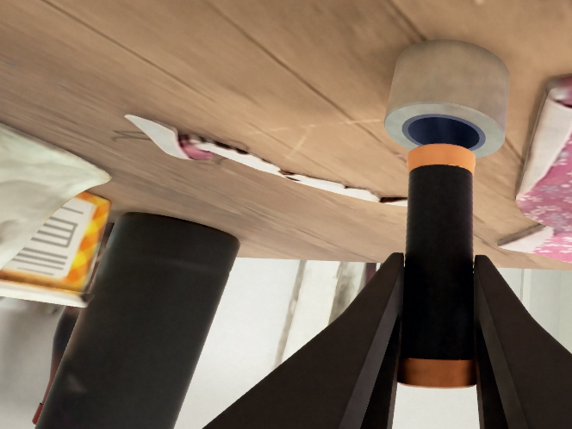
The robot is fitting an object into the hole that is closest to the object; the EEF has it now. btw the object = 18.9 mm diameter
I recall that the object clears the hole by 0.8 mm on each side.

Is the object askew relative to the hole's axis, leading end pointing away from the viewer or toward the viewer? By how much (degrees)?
3 degrees toward

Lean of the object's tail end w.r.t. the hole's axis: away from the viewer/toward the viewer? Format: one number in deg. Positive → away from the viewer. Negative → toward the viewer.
3

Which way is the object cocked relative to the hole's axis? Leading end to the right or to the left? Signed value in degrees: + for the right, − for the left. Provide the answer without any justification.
-7

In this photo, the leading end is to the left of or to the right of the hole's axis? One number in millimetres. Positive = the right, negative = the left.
0.2
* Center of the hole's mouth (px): (443, 135)
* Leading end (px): (441, 155)
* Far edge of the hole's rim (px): (441, 149)
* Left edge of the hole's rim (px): (407, 129)
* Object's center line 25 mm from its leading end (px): (439, 245)
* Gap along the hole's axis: 6.6 mm
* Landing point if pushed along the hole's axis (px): (444, 134)
